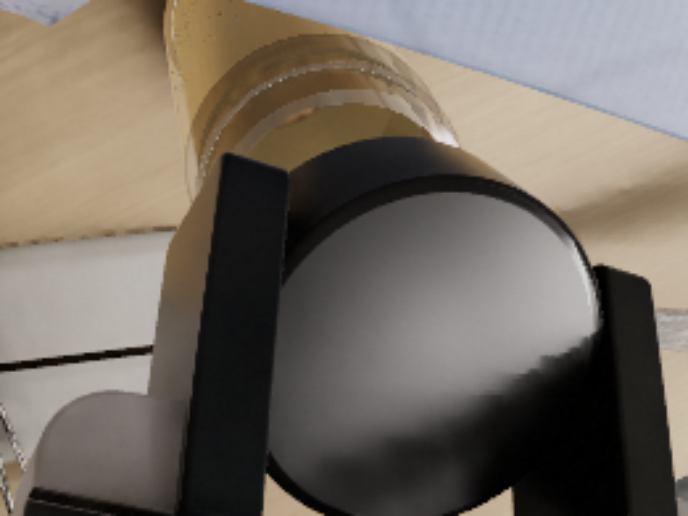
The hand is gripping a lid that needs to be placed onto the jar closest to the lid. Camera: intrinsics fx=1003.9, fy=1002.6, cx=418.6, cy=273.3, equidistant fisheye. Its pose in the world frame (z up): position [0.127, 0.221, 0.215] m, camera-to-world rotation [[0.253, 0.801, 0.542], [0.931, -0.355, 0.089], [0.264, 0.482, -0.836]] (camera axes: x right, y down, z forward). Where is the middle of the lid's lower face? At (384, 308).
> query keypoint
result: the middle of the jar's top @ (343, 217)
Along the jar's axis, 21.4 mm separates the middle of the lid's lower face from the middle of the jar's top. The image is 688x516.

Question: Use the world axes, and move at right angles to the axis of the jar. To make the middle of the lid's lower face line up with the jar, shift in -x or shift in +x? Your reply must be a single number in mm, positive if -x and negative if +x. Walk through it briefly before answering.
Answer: Move right ≈ 0.1 mm, along [-0.08, 1.00, 0.00]
Move away from the camera ≈ -1.7 mm, along [1.00, 0.08, 0.00]
x: 0.1 × -0.08 + -1.7 × 1.0 = -1.7 mm
Final answer: 1.7
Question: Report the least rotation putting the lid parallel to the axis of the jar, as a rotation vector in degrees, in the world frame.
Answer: [6, 6, 0]
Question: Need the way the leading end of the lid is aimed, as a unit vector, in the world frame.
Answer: [0.11, -0.11, -0.99]
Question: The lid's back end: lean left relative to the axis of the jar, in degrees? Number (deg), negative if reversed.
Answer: -7
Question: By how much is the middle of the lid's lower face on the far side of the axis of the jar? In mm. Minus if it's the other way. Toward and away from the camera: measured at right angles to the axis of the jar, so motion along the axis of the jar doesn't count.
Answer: 1.7
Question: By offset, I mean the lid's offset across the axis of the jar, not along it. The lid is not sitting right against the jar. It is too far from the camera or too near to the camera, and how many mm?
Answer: Too far from the camera, by 1.7 mm.
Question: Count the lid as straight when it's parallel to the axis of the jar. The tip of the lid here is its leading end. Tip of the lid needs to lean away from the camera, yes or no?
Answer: No
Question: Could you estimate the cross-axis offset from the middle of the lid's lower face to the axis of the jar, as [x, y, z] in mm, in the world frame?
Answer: [-1.7, 0.0, 0.0]
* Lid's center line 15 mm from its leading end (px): (428, 363)
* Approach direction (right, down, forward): [-0.26, -0.48, 0.84]
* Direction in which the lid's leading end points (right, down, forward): [-0.34, -0.35, 0.87]
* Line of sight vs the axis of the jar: 28°
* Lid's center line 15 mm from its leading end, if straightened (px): (417, 381)
